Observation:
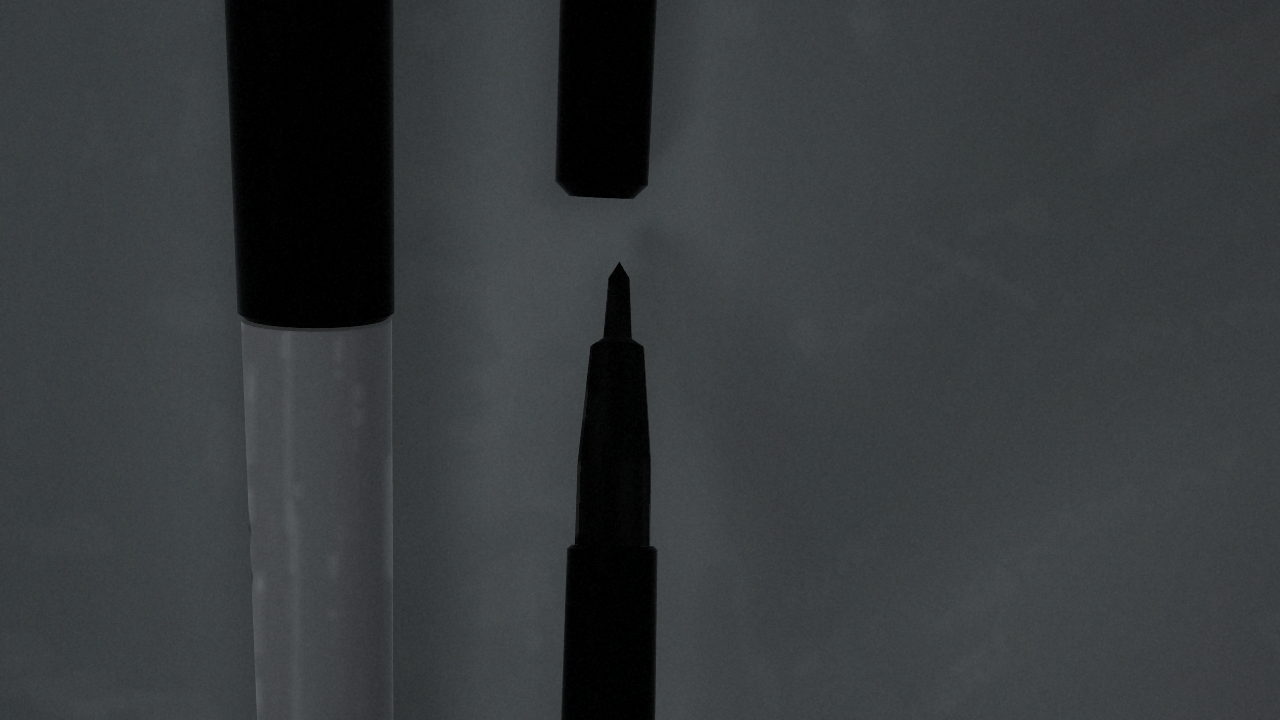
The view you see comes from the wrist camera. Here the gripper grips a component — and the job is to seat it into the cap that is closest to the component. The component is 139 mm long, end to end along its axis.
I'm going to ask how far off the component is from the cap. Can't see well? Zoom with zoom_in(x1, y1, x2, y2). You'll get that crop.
zoom_in(440, 140, 850, 550)
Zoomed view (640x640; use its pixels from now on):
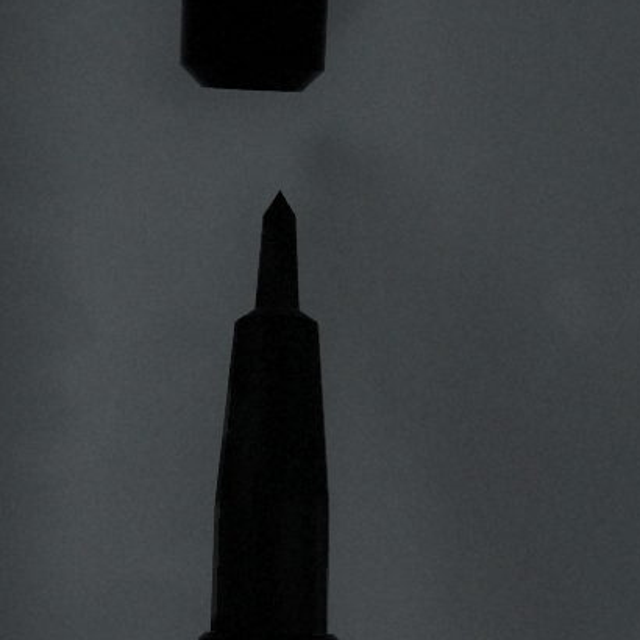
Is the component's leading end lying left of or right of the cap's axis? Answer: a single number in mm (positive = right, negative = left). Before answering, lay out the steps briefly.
Leading end at x=280, y=190, cap at x=251, y=89
Gap along the axis ≈ 7.2 mm
Pushed straight in, it lands at x=284, y=90
Its miss has a component of 32.7 px right
Scale that way ≈ 14.1 px/mm
Offset = 32.7 / 14.1 = 2.3 mm
Answer: 2.3
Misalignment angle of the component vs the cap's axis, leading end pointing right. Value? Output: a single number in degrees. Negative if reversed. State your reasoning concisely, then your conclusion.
Leading end at x=280, y=190
20 mm back along its center line: x=273, y=463
If it were straight, that would be at x=268, y=453
The difference has a component of 3.4 px right
At about 13.73 px/mm, that's 3.4 / 13.73 = 0.2 mm
Its rear end leans asin(0.2 / 20) = 1° that way, so its leading end points left
Answer: -1
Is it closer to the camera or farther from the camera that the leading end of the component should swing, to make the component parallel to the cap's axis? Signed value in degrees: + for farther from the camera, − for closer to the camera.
-24
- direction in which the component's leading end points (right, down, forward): [0.02, -0.98, 0.21]
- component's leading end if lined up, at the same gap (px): x=247, y=191
